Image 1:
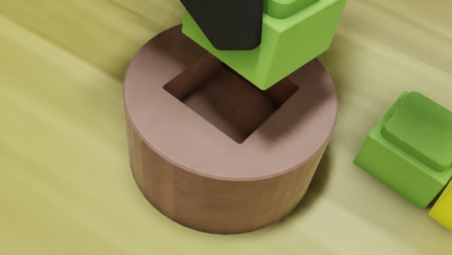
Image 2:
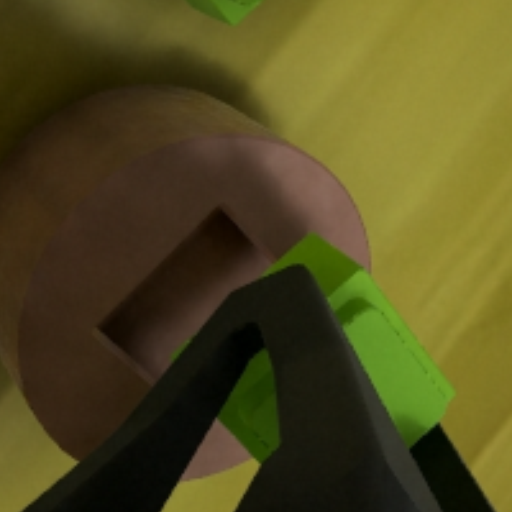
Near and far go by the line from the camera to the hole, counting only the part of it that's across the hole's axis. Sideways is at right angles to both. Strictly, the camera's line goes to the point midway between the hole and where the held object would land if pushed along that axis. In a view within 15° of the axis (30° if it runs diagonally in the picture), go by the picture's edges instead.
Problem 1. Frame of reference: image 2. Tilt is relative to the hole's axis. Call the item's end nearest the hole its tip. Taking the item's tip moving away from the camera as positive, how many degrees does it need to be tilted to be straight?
-7°
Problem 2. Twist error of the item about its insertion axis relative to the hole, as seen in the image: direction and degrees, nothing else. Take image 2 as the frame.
clockwise 4°
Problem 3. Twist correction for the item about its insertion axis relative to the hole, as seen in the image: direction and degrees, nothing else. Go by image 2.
counterclockwise 4°
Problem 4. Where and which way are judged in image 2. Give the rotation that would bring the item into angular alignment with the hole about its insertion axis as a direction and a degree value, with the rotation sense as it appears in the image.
anticlockwise 4 deg
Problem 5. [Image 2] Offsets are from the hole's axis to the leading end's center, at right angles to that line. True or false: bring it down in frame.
True
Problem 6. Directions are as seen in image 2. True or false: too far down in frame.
False
